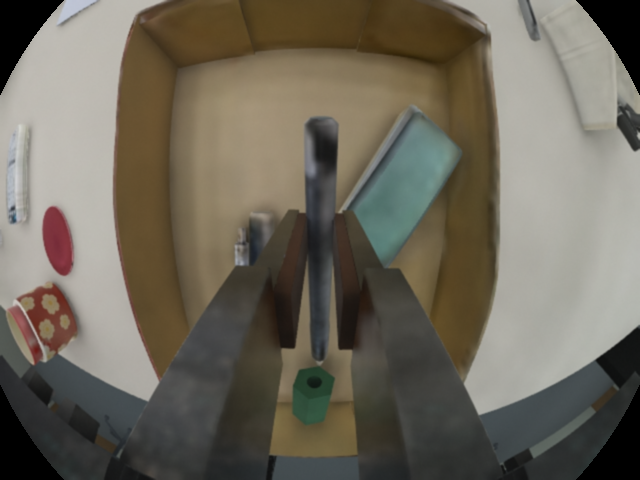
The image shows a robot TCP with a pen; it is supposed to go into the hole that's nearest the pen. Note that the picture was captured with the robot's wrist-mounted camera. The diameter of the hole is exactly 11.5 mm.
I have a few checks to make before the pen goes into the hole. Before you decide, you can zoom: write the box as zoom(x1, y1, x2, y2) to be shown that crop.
zoom(250, 290, 350, 390)
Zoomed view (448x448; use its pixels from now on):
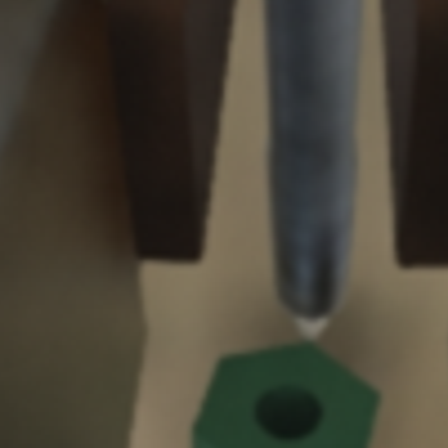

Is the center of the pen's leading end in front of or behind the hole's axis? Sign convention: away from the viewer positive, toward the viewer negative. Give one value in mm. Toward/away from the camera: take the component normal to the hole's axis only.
+3.8

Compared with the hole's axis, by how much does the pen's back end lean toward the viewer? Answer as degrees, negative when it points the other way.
+15

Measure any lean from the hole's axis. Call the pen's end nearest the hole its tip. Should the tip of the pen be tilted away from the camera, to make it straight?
No

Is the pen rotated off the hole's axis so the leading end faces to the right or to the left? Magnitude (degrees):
Right, 3°

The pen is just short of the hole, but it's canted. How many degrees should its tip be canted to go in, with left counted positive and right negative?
+3°

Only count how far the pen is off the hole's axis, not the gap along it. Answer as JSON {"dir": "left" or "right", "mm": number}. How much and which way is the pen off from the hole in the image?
{"dir": "right", "mm": 1.9}

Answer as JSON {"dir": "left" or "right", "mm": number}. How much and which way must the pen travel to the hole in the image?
{"dir": "left", "mm": 1.9}
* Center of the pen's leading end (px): (310, 337)
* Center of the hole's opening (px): (288, 412)
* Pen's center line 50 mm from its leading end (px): (311, 191)
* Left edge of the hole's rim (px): (254, 407)
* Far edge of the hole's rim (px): (292, 385)
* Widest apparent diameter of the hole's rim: 68 px
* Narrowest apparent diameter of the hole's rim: 54 px
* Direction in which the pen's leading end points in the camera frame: [0.00, 0.78, 0.62]
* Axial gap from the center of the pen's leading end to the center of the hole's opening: 18.1 mm
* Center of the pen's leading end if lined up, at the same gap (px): (296, 354)
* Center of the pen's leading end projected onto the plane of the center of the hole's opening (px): (301, 396)
